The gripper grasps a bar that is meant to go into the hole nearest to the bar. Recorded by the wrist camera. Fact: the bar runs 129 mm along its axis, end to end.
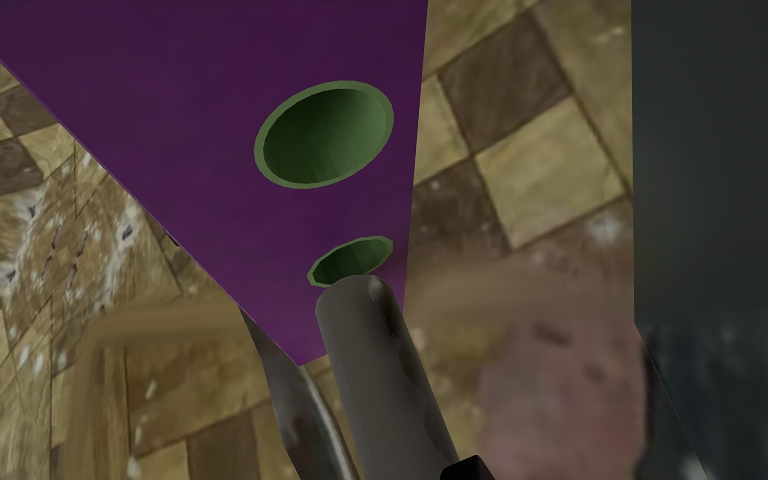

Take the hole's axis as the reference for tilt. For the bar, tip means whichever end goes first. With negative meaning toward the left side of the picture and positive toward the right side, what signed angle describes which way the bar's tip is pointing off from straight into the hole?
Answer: +4°

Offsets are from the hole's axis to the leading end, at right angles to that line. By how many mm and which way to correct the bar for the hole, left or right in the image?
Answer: 3 mm right

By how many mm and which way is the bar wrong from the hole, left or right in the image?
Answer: 3 mm left

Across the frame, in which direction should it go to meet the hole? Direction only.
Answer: right

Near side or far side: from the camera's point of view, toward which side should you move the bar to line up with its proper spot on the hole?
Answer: Near side

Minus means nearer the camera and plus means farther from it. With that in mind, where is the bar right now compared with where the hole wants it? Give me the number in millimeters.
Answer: +2 mm

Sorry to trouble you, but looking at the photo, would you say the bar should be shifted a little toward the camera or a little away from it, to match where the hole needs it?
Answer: toward
